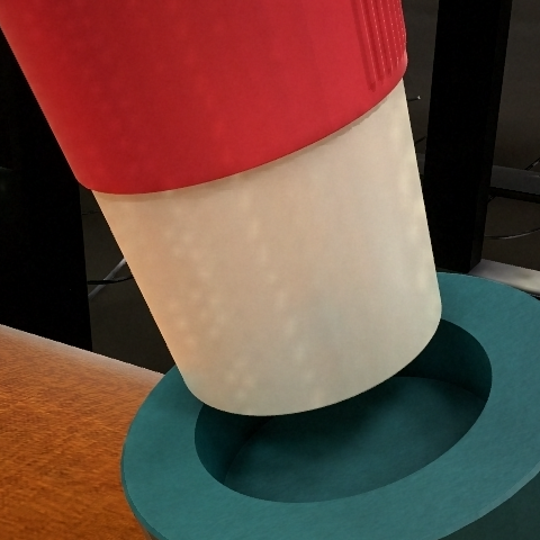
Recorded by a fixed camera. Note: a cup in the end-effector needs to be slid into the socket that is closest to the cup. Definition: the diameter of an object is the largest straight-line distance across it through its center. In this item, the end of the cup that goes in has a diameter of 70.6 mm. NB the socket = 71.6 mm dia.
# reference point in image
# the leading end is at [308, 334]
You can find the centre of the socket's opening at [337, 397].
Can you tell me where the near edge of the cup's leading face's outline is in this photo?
[332, 407]

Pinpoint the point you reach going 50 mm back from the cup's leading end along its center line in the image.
[252, 160]

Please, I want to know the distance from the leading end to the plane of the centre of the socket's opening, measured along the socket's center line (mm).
2.8 mm

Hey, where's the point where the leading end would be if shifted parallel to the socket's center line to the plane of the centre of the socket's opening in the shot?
[311, 343]

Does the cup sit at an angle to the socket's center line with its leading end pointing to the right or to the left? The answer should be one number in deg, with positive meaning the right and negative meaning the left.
0

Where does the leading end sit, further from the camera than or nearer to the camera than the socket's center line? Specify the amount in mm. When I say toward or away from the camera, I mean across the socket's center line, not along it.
Further, 26.6 mm

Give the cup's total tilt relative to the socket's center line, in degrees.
1°
